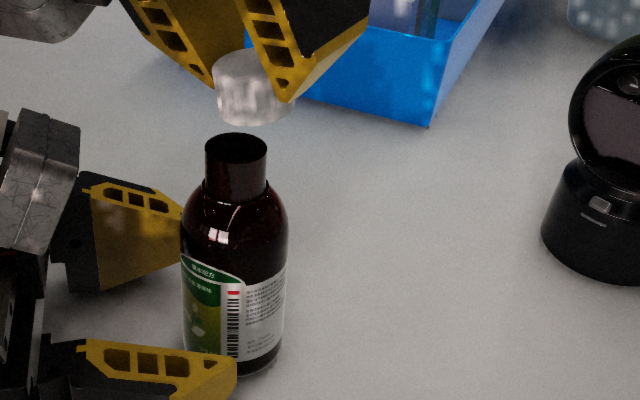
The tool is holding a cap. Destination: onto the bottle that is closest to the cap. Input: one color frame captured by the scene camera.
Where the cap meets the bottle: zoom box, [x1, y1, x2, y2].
[160, 60, 330, 230]
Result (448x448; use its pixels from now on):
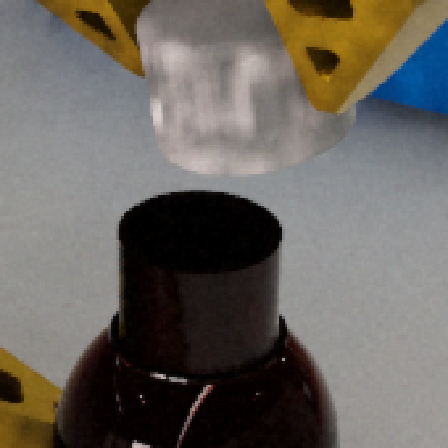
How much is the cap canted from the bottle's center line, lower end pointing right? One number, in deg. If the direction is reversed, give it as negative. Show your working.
Lower end at (256, 127)
20 mm back along its center line: (234, 3)
If it were straight, that would be at (260, 2)
The difference has a component of 25.9 px left
At about 7.0 px/mm, that's 25.9 / 7.0 = 3.7 mm
Its top leans asin(3.7 / 20) = 11° that way, so its lower end points right
=> 11
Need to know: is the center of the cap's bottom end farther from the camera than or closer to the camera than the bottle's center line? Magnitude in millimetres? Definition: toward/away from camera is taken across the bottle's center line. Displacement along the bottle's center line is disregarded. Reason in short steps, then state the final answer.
Lower end at (256, 127), bottle at (200, 231)
Gap along the axis ≈ 20.0 mm
Pushed straight on, it lands at (253, 242)
Its miss has a component of 10.0 px closer to the camera
Scale that way ≈ 3.29 px/mm
Offset = 10.0 / 3.29 = 3.0 mm
=> closer, 3.0 mm
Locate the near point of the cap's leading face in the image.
(256, 174)
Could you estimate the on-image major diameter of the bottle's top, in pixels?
165 px
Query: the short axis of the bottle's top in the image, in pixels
83 px
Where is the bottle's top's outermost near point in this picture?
(198, 274)
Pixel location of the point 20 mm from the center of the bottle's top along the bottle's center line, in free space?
(202, 116)
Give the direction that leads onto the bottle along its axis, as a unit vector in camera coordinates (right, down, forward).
[-0.08, 0.82, 0.56]
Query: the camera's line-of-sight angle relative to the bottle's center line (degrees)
59 deg
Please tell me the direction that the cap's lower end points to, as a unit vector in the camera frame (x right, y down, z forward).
[0.11, 0.82, 0.56]
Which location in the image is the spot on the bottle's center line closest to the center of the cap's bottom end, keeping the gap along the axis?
(202, 115)
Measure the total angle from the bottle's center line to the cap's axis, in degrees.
11 deg
